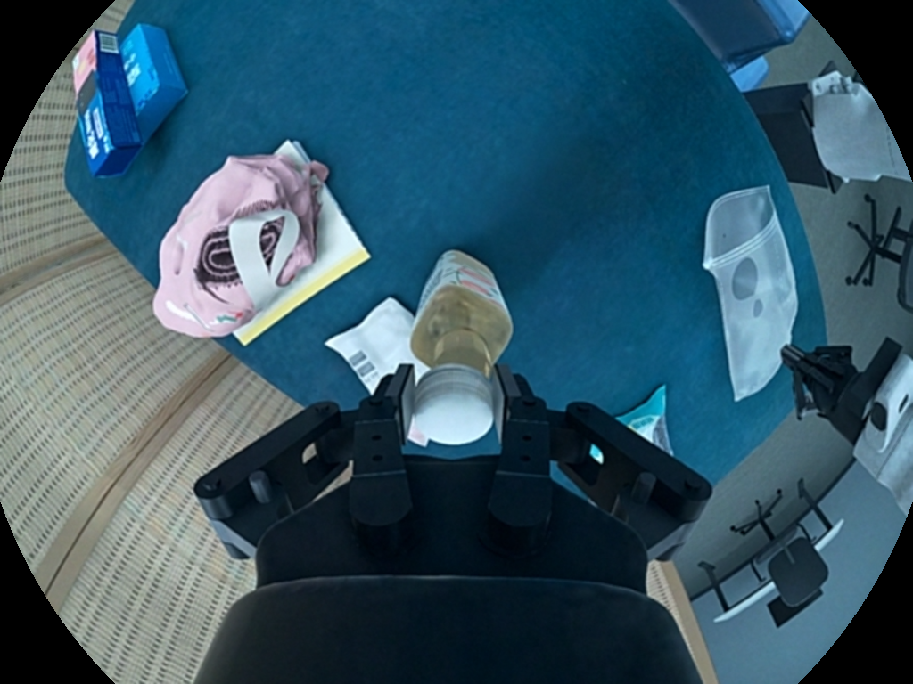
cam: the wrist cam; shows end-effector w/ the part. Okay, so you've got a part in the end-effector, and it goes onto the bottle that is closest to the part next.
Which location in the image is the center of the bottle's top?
(462, 372)
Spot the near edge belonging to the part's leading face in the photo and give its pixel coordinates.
(452, 363)
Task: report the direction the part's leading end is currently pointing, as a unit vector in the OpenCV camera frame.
[0.00, -0.58, 0.82]
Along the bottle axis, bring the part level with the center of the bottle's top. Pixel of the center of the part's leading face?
(453, 372)
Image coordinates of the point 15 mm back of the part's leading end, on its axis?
(453, 415)
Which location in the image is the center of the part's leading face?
(453, 393)
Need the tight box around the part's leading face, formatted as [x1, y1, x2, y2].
[415, 363, 491, 418]
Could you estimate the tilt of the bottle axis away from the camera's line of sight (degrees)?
31.0°
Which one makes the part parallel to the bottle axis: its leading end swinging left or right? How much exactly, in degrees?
left, 0.2°
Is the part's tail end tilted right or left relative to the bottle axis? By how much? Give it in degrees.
left, 0.2°
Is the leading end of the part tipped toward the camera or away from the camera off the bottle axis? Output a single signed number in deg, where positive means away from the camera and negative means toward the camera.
-9.6
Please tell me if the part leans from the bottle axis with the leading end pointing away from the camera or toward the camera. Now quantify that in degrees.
toward, 9.6°
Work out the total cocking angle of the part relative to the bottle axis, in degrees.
9.6°
